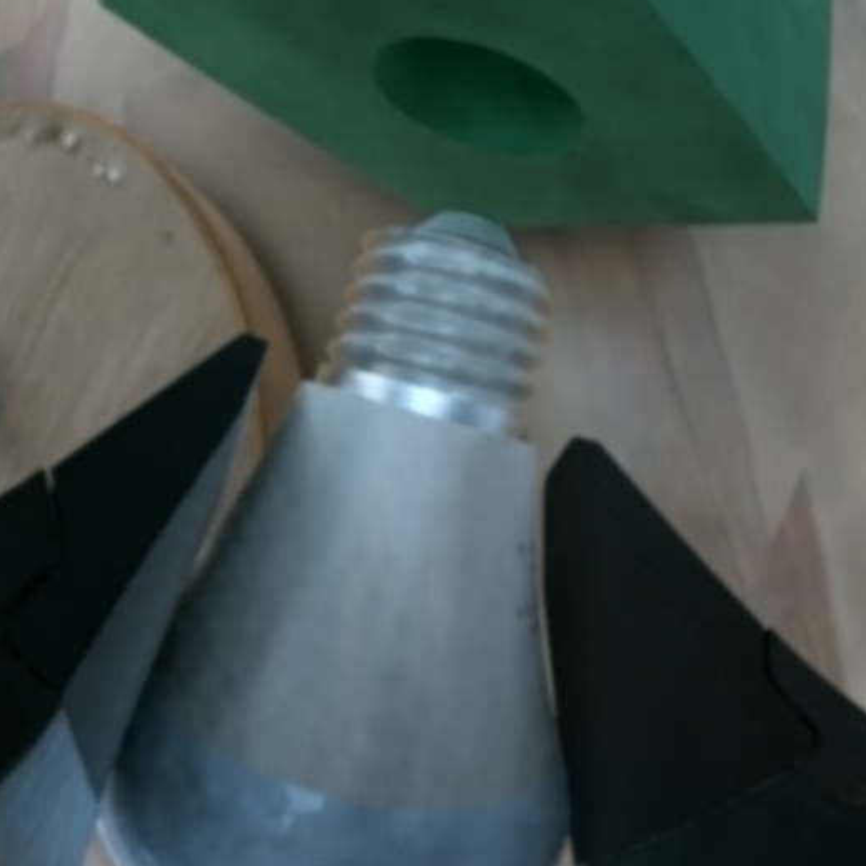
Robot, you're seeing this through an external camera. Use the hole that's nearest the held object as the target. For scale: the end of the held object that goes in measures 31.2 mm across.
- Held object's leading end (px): x=475, y=216
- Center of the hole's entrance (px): x=476, y=104
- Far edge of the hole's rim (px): x=465, y=144
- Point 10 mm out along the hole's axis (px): x=454, y=167
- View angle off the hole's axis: 64.6 deg
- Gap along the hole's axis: 15.4 mm
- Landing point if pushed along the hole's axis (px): x=507, y=117
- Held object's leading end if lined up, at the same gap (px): x=442, y=204
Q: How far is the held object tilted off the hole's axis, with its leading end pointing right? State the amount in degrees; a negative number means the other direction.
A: -1.3
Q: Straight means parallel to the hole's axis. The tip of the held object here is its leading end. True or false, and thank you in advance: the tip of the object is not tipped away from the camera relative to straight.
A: False
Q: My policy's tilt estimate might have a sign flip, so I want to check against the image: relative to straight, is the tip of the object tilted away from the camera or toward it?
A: The tip is tilted away from the camera.
